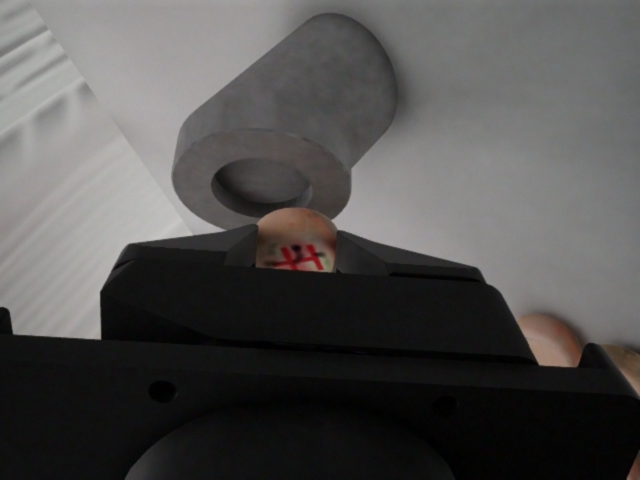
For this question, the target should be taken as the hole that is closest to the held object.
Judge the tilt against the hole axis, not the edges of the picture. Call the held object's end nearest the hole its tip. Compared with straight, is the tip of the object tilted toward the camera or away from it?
The tip is tilted 7° away from the camera.
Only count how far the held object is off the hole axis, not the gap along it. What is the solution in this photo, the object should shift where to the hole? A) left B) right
A
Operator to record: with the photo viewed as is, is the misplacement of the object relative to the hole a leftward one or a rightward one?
Rightward
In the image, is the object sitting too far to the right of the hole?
Yes
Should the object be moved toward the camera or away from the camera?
toward the camera
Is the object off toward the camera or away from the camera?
away from the camera
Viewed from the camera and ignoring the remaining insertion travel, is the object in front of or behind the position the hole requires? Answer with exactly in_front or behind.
behind
